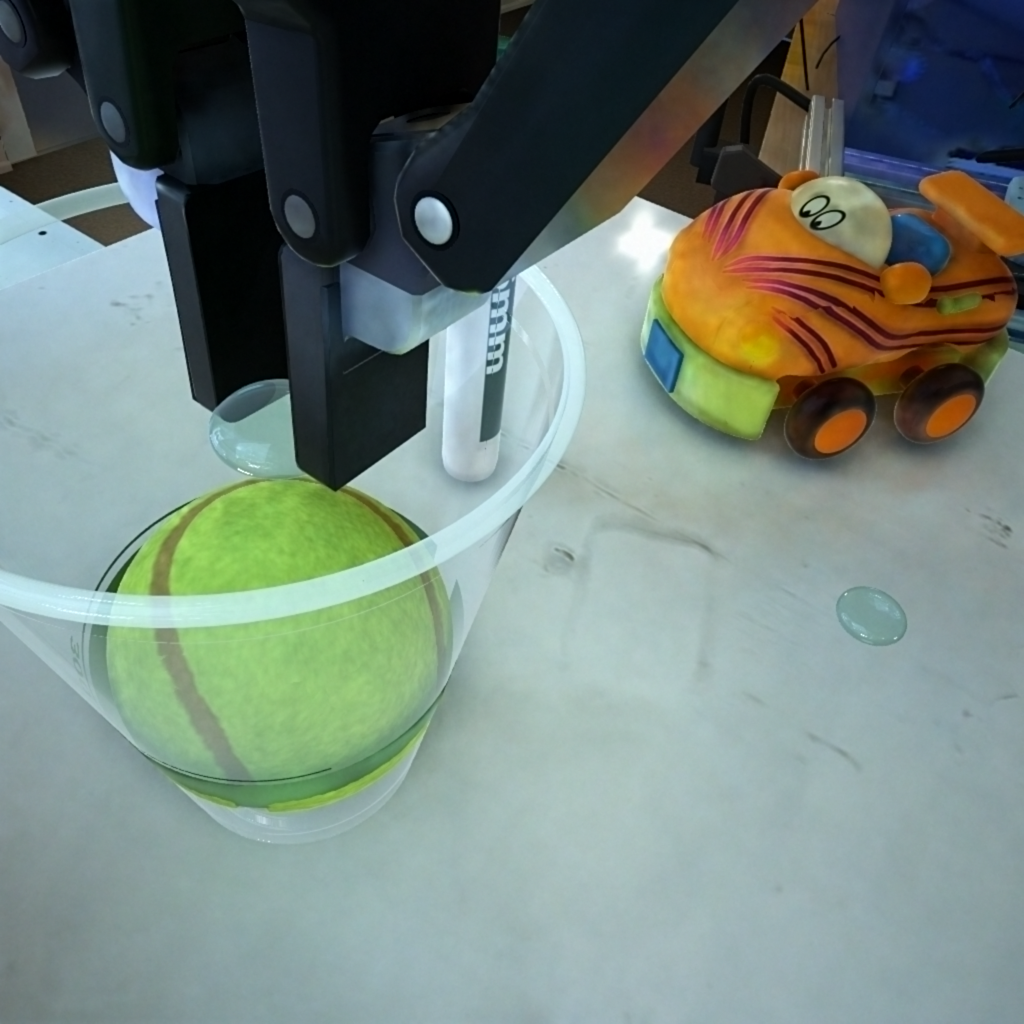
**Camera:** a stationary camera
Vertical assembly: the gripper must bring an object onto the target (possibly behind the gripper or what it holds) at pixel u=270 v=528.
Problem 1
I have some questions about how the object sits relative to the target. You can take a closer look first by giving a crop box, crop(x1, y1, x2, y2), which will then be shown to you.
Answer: crop(140, 370, 390, 620)
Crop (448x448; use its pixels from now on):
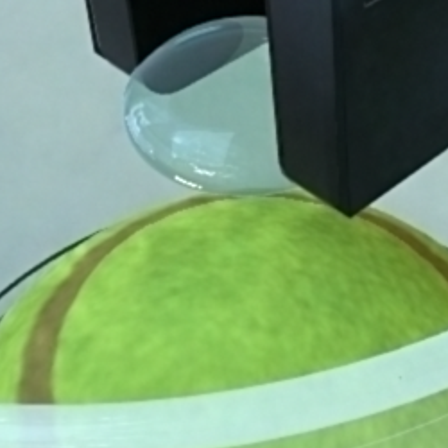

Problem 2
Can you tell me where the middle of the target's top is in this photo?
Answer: (233, 283)

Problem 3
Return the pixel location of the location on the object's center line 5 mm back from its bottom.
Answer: (247, 85)

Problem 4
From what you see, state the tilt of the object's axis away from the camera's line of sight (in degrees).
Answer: 50

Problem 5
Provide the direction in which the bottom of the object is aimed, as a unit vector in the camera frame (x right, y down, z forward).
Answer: [-0.11, 0.70, 0.70]

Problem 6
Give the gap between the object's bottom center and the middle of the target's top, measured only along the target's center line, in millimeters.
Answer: 17.8

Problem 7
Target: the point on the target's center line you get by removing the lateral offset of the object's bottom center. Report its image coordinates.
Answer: (209, 145)

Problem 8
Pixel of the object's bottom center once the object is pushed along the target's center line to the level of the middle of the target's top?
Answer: (271, 269)

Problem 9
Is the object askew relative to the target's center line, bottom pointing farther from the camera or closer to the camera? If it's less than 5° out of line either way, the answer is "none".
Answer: none

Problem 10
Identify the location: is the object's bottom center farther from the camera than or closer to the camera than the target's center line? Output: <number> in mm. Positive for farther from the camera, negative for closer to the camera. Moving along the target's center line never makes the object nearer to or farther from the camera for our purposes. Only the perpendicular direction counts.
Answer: 1.2

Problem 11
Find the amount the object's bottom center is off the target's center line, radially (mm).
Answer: 3.9

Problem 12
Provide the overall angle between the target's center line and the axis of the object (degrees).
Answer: 2
